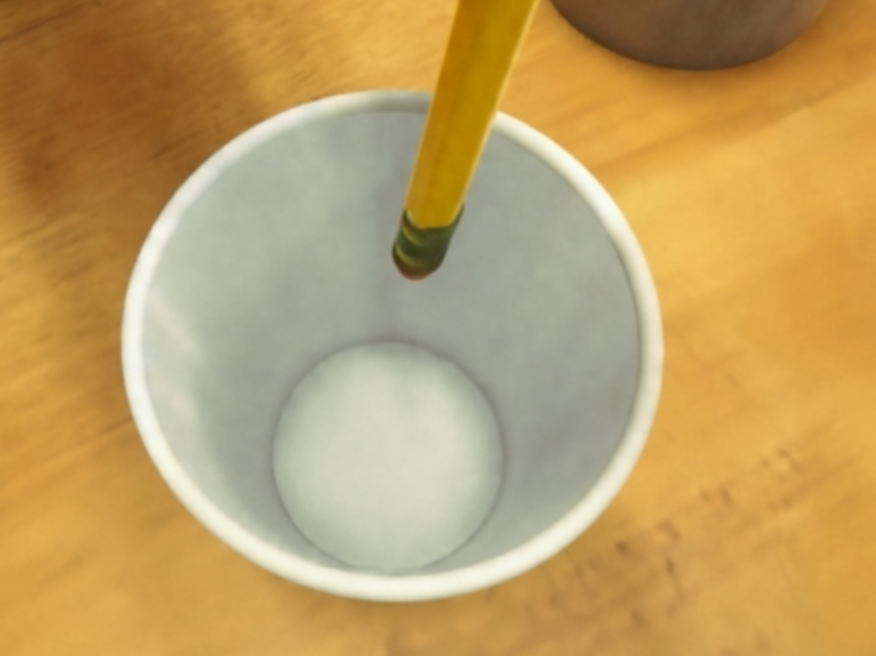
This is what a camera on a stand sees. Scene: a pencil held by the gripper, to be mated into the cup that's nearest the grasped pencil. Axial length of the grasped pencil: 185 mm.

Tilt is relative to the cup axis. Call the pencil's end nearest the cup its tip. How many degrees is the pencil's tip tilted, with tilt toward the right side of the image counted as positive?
-7°
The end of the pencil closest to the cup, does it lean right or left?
It leans left.
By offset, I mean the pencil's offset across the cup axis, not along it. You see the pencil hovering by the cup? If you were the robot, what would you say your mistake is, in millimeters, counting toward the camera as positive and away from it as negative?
-5 mm
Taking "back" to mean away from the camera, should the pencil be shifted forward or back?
forward
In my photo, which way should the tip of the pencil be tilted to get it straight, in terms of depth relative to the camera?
Away from the camera
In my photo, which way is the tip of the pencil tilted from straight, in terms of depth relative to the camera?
Toward the camera
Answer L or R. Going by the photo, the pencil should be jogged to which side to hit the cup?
L
